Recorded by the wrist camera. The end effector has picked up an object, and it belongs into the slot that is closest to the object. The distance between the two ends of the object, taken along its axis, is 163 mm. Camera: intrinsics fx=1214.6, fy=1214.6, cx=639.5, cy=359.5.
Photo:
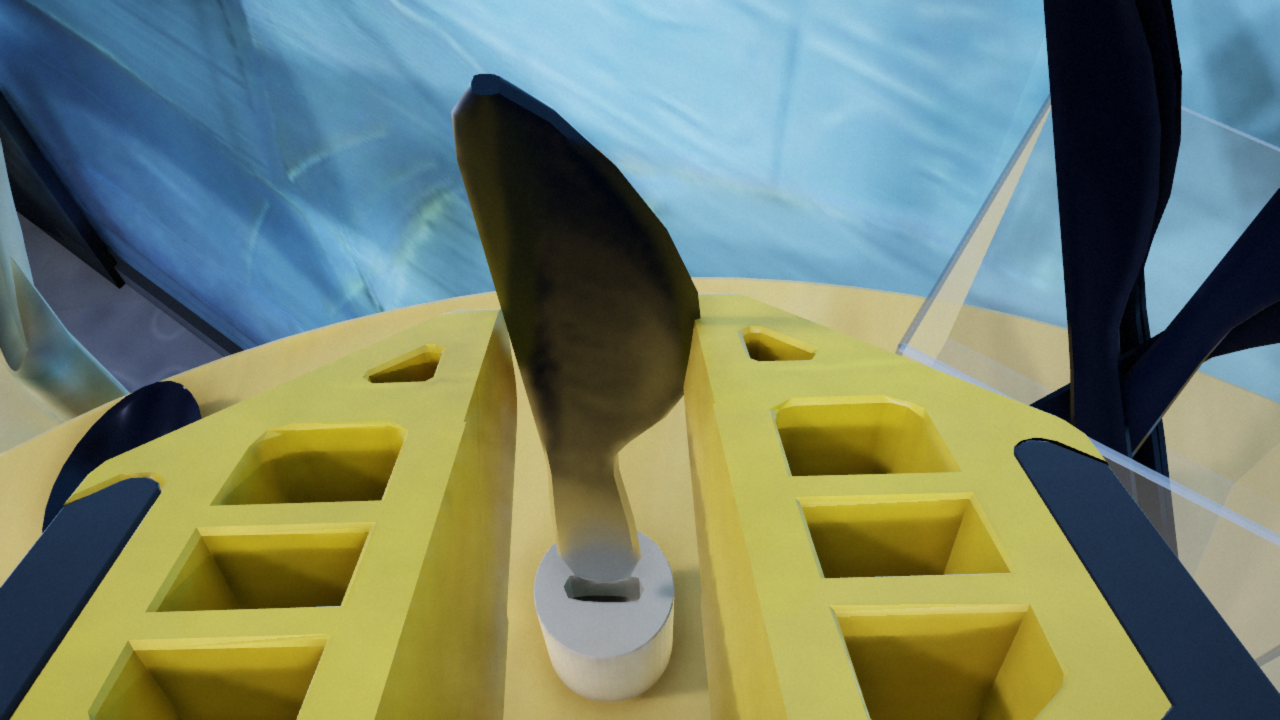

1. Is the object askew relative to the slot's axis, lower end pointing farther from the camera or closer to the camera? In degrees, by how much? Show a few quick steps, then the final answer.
Lower end at [602, 575]
50 mm back along its center line: [600, 516]
If it were straight, that would be at [589, 464]
The difference has a component of 51.2 px closer to the camera
At about 6.37 px/mm, that's 51.2 / 6.37 = 8.0 mm
Its top leans asin(8.0 / 50) = 9° that way, so its lower end points farther from the camera
=> Farther, 9 degrees

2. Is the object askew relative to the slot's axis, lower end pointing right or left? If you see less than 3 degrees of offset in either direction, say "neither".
neither

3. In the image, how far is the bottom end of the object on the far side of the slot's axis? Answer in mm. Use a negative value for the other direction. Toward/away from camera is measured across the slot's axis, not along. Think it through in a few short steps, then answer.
Lower end at [602, 575], slot at [603, 588]
Gap along the axis ≈ 13.9 mm
Pushed straight in, it lands at [605, 598]
Its miss has a component of 10.8 px closer to the camera
Scale that way ≈ 5.0 px/mm
Offset = 10.8 / 5.0 = 2.2 mm
=> -2.2

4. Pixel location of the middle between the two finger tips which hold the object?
[603, 352]

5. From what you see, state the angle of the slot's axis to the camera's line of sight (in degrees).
18 degrees

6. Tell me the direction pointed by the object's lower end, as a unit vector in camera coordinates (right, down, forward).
[-0.02, 0.34, 0.94]

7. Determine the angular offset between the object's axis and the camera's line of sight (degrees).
10 degrees

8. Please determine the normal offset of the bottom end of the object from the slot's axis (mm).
2.2 mm
